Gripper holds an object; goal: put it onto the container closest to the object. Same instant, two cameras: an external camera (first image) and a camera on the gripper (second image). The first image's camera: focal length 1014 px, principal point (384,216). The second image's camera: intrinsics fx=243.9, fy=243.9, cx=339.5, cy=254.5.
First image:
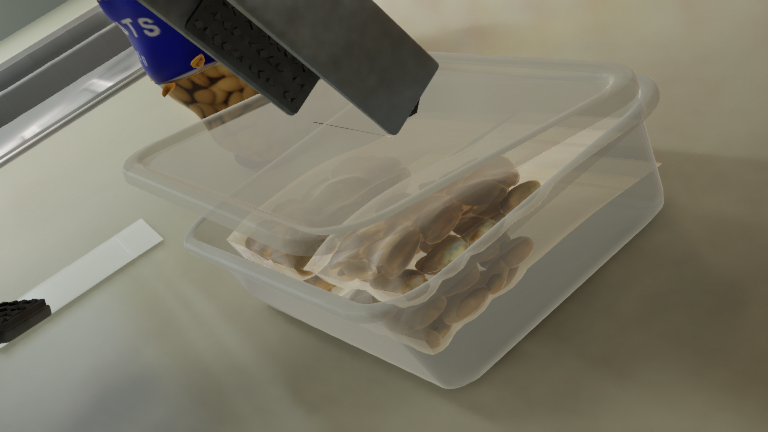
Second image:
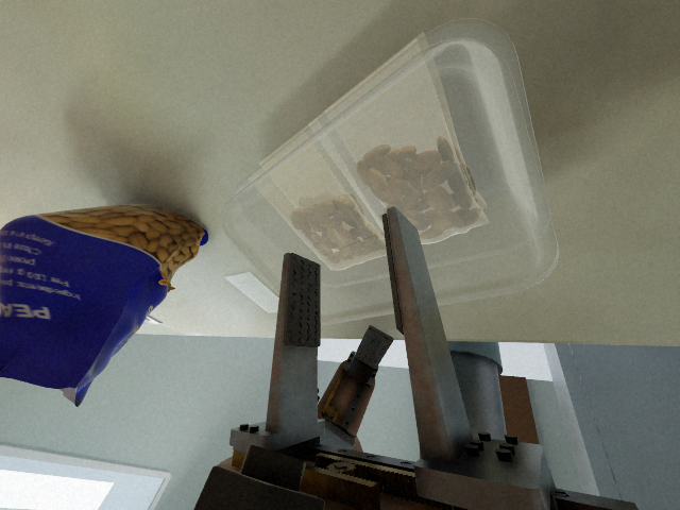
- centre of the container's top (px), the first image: (386,168)
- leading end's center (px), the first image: (351,133)
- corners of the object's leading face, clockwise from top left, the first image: (108,174), (364,56), (675,78), (328,272)
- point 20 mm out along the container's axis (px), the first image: (357,117)
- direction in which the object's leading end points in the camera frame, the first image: [0.29, 0.88, 0.36]
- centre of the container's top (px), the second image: (365,217)
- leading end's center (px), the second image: (357,240)
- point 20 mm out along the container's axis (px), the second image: (358,240)
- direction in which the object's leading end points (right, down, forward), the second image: [0.31, -0.60, 0.74]
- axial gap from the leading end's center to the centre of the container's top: 15.7 mm
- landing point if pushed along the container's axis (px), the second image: (362,223)
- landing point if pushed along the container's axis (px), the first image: (374,172)
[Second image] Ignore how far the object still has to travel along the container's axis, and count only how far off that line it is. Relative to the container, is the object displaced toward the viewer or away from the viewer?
Away from the viewer
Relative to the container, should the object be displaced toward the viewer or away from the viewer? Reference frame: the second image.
Toward the viewer
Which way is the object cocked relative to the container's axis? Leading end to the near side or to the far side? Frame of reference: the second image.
far side
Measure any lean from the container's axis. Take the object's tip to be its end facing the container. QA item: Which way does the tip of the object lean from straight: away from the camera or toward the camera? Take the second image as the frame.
The tip leans 10° away from the camera.
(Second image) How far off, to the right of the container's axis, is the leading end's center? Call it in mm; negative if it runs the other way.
-0.2
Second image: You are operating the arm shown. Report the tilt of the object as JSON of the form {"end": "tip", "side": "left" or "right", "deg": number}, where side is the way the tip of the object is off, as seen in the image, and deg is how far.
{"end": "tip", "side": "right", "deg": 5}
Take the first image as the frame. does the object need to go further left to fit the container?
no
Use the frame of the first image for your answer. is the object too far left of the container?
yes
